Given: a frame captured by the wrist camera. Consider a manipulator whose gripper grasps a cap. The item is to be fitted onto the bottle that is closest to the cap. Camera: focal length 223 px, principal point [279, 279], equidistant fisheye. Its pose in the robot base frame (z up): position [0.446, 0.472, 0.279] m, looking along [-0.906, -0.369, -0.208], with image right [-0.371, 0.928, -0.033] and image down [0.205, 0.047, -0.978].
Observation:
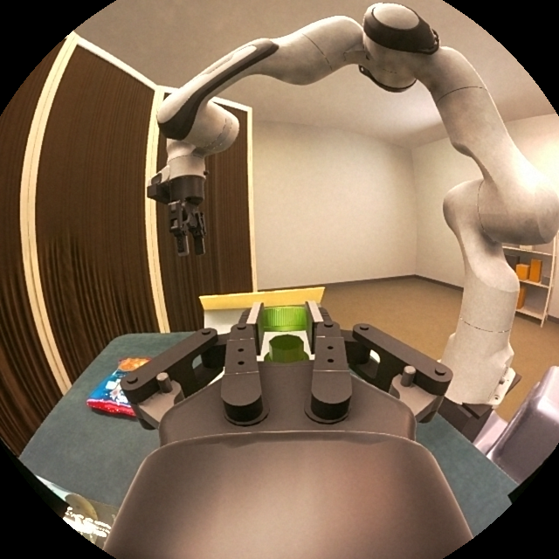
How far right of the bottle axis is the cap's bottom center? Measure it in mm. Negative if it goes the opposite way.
-0.5

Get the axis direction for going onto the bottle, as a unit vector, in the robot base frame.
[0.00, 0.00, -1.00]

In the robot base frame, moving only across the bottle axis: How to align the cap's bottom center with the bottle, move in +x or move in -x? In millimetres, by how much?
-x, 0.1 mm

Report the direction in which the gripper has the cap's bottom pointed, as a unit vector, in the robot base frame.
[0.41, 0.16, -0.90]

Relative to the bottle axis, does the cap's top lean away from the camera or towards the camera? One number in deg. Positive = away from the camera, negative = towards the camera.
+26

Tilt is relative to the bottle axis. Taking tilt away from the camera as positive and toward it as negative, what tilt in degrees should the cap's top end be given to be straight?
-26°

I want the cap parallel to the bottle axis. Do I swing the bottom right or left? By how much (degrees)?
0 degrees

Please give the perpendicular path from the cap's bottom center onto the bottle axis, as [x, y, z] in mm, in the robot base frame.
[-0.1, 0.5, 0.0]

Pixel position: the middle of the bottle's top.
[286, 341]

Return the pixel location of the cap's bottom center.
[285, 331]

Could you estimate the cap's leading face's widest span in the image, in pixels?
44 px

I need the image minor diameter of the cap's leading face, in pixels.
1 px

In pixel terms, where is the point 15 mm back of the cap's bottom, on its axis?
[284, 310]

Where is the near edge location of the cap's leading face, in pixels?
[285, 331]

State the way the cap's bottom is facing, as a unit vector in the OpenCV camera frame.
[0.03, 0.97, -0.24]

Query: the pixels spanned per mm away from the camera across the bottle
0.7

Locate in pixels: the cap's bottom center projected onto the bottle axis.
[285, 331]

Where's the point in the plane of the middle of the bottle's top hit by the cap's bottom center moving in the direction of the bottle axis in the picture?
[285, 341]
